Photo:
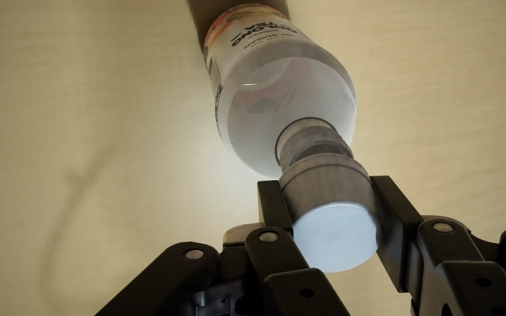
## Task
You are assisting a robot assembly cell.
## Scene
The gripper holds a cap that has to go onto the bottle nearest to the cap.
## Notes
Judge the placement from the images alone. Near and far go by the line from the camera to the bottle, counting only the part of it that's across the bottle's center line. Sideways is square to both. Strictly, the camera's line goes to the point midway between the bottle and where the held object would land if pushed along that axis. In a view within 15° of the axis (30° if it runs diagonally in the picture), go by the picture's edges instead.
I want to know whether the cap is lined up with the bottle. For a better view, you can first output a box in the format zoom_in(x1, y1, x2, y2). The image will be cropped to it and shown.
zoom_in(270, 130, 410, 270)
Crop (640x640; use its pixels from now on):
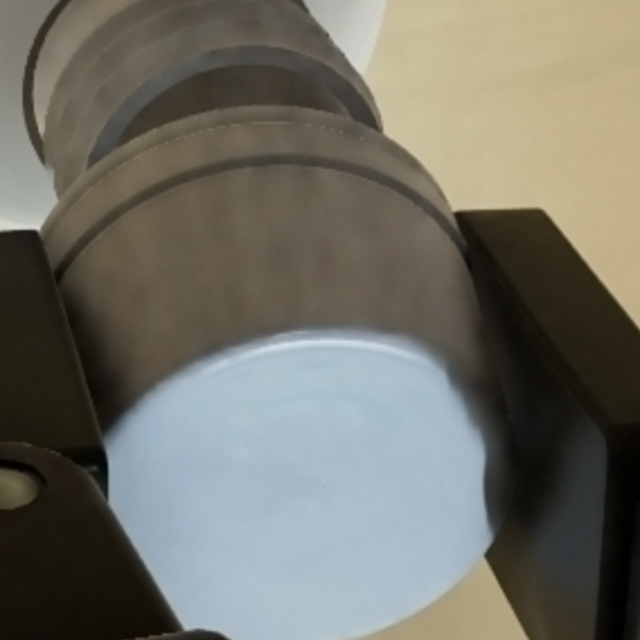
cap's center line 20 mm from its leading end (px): [290, 469]
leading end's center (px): [240, 286]
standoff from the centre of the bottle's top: 13.9 mm
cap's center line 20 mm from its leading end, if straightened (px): [318, 430]
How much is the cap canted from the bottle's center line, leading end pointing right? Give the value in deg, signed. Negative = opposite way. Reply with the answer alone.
8
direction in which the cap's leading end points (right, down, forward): [-0.05, -0.56, 0.83]
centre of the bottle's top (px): [234, 189]
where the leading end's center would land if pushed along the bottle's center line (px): [195, 202]
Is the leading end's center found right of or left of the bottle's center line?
left
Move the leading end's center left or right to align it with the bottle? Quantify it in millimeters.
right, 3.2 mm
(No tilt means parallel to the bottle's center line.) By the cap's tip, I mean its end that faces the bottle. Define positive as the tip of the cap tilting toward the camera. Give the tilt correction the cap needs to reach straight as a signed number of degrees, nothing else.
-6
